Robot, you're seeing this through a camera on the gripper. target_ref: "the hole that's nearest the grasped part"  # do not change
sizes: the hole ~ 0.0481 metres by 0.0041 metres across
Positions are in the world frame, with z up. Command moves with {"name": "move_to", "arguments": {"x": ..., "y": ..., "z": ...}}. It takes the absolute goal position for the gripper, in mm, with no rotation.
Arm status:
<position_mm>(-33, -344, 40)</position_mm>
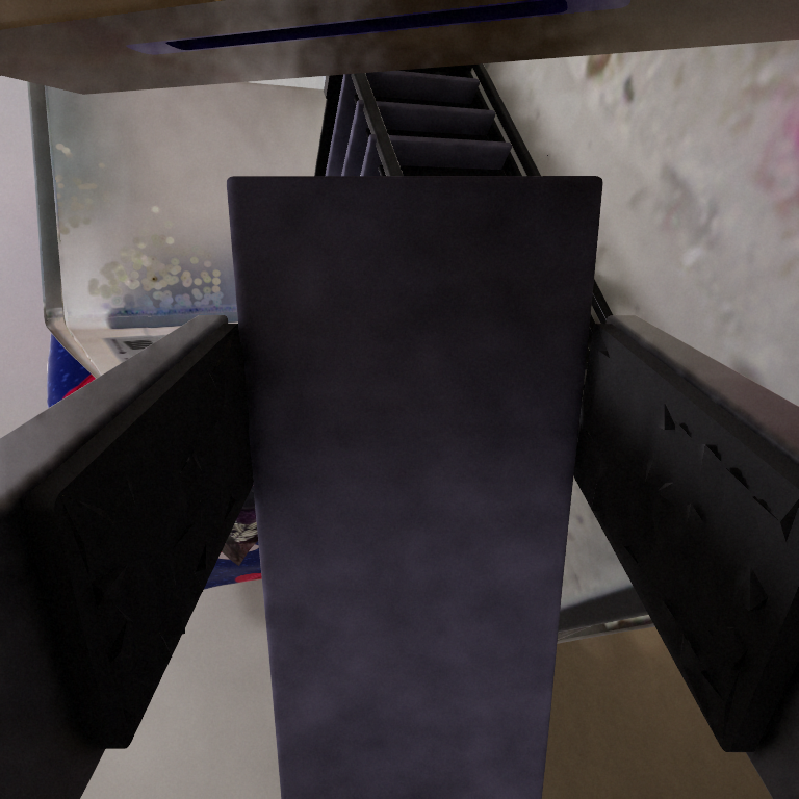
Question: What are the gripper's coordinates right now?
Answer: (-33, -344, 40)
